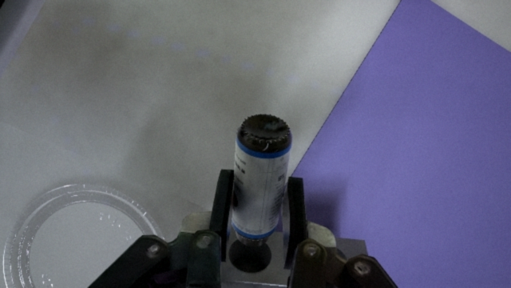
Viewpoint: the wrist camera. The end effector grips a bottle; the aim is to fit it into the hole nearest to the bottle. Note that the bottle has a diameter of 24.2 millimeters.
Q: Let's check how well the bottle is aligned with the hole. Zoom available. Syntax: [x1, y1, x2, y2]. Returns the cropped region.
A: [110, 58, 340, 288]
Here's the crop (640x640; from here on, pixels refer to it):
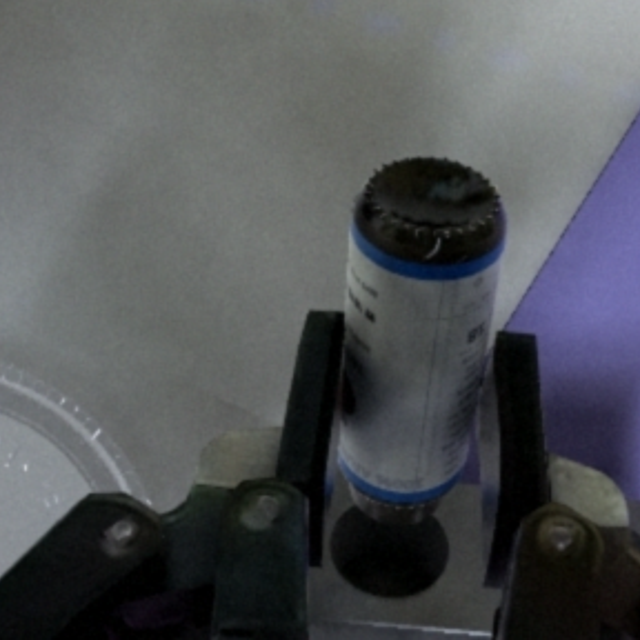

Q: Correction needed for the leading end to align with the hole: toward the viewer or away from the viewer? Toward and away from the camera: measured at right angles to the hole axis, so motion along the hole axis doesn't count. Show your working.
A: Leading end at [397, 485], hole at [389, 545]
Gap along the axis ≈ 23.4 mm
Pushed straight in, it lands at [387, 560]
Its miss has a component of 14.7 px toward the viewer
Scale that way ≈ 4.04 px/mm
Offset = 14.7 / 4.04 = 3.6 mm
Answer: away

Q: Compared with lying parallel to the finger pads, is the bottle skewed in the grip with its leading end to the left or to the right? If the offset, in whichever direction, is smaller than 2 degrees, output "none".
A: none

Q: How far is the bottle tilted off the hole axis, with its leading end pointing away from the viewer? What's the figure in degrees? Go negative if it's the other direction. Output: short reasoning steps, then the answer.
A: If it were straight, the bottle would be seen about 40° from end-on
It's seen about 38° from end-on
Its tail end leans 40 - 38 = 2° toward the viewer, so its leading end points away from the viewer
Answer: 2

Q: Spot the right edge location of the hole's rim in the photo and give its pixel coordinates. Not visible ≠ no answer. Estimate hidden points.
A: [449, 553]

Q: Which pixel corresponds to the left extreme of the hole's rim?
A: [330, 537]

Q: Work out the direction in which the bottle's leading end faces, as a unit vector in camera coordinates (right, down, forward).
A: [-0.08, 0.78, 0.63]

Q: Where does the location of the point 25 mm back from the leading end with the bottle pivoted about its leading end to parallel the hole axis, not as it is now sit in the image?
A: [409, 393]
